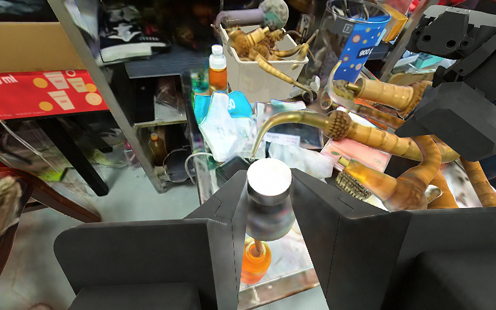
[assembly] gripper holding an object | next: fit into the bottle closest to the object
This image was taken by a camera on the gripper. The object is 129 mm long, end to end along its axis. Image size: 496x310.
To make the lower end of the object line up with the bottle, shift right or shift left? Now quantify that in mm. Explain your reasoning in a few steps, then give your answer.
Lower end at (259, 249), bottle at (256, 249)
Gap along the axis ≈ 30.7 mm
Pushed straight in, it lands at (256, 256)
Its miss has a component of 0.7 px left
Scale that way ≈ 0.92 px/mm
Offset = 0.7 / 0.92 = 0.8 mm
So: 0.8 mm right
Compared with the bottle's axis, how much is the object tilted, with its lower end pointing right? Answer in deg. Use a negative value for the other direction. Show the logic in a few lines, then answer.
Lower end at (259, 249)
50 mm back along its center line: (261, 231)
If it were straight, that would be at (267, 233)
The difference has a component of 6.3 px left
At about 1.28 px/mm, that's 6.3 / 1.28 = 4.9 mm
Its tail end leans asin(4.9 / 50) = 6° that way, so its lower end points right
So: +6
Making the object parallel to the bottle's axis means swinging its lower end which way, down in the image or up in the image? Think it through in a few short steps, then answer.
Lower end at (259, 249)
50 mm back along its center line: (261, 231)
If it were straight, that would be at (267, 233)
The difference has a component of 2.5 px up in the image
At about 1.31 px/mm, that's 2.5 / 1.31 = 1.9 mm
Its tail end leans asin(1.9 / 50) = 2° that way, so its lower end points down in the image
So: Up
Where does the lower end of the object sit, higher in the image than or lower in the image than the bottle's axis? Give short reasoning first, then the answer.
Lower end at (259, 249), bottle at (256, 249)
Gap along the axis ≈ 30.7 mm
Pushed straight in, it lands at (256, 256)
Its miss has a component of 6.7 px down in the image
Scale that way ≈ 0.99 px/mm
Offset = 6.7 / 0.99 = 6.8 mm
So: Lower
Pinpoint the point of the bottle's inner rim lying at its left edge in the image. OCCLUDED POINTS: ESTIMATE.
(249, 249)
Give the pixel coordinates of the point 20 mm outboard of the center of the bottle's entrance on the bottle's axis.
(258, 245)
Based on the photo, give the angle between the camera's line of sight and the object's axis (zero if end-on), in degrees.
15
